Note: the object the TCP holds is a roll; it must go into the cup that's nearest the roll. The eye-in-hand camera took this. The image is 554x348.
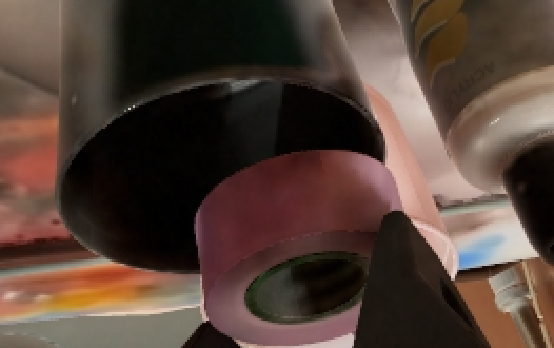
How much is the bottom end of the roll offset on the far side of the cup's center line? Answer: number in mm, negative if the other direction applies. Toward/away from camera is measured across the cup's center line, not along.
11.8
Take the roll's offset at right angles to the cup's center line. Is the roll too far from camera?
Yes
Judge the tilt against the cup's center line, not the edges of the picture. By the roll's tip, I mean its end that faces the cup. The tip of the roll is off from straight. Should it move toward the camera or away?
toward
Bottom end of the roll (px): [297, 212]
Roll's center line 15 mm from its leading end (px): [312, 276]
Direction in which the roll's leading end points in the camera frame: [-0.17, -0.71, 0.68]
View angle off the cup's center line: 56°
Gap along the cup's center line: 1.4 mm
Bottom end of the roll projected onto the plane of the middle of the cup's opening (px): [296, 207]
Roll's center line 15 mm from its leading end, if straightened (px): [312, 277]
